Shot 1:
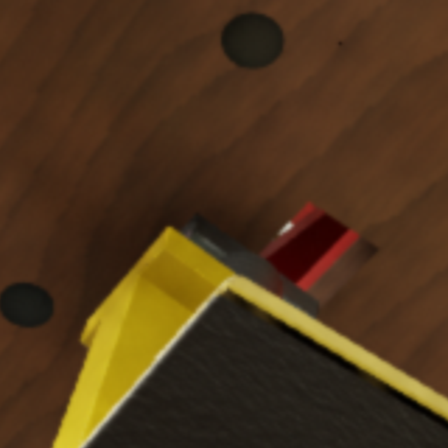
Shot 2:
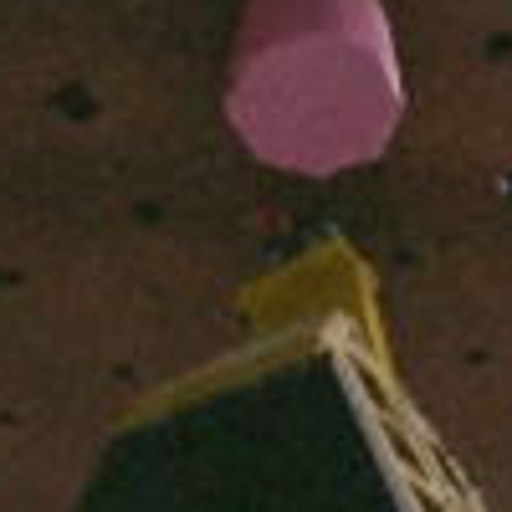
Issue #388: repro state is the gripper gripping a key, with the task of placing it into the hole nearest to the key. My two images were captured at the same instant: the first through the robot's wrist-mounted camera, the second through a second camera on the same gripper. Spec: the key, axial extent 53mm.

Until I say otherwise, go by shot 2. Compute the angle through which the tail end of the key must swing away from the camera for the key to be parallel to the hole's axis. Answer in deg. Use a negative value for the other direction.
3
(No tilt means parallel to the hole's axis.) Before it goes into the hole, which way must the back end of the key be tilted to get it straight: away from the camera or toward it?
The back end must be tilted 3° away from the camera.
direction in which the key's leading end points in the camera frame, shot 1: [0.16, -0.57, 0.80]
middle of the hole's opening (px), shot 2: (279, 236)
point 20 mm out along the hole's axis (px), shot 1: (283, 403)
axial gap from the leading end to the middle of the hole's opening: 2.2 mm
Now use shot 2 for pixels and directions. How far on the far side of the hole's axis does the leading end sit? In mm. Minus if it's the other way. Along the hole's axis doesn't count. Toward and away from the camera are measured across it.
-3.1
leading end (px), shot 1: (248, 269)
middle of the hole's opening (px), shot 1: (290, 280)
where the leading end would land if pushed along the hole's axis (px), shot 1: (249, 257)
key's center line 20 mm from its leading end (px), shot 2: (309, 302)
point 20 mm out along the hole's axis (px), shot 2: (274, 306)
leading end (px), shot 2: (299, 233)
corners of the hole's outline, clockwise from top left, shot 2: (239, 217), (274, 201), (318, 254), (284, 268)
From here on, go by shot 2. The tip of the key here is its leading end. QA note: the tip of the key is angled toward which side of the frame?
Left
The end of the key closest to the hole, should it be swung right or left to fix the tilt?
It should be swung right.
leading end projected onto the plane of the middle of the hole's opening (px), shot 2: (299, 226)
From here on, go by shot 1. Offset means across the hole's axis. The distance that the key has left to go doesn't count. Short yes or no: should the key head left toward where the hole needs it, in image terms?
No
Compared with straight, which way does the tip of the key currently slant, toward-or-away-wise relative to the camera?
Away from the camera
